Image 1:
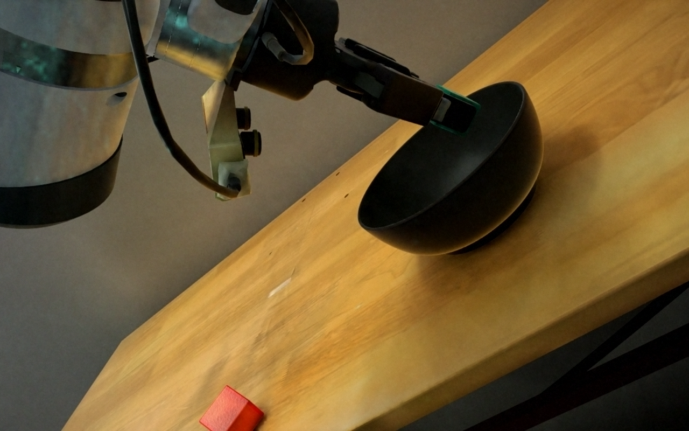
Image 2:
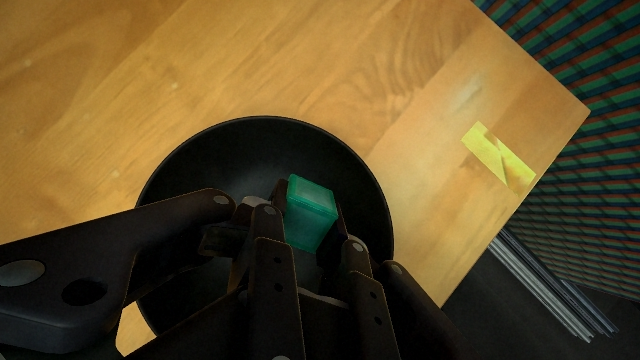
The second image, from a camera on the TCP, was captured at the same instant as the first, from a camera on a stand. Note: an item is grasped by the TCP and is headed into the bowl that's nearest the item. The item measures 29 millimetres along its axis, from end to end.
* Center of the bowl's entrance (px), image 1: [434, 153]
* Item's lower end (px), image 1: [465, 117]
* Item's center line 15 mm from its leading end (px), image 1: [450, 110]
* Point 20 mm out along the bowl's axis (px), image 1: [419, 135]
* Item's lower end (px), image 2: [303, 199]
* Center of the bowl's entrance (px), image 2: [265, 244]
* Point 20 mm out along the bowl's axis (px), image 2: [260, 252]
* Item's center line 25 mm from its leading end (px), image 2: [302, 222]
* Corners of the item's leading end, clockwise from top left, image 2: [291, 172], [333, 191], [313, 224], [273, 208]
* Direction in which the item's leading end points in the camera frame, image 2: [-0.06, -0.40, 0.92]
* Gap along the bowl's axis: 8.4 mm
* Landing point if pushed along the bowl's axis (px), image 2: [303, 199]
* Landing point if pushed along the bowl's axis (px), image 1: [472, 124]
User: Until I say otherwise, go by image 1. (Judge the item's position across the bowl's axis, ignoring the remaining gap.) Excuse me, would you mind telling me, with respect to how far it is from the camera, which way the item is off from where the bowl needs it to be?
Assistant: Too near the camera
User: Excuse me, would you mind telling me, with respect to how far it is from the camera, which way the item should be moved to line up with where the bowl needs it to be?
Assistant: Farther from the camera
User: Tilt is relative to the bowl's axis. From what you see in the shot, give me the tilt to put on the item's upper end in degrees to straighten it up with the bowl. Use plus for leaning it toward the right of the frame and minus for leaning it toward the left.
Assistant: 23.3°
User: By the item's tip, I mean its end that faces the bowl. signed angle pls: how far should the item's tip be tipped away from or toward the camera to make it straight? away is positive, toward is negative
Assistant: -13.3°
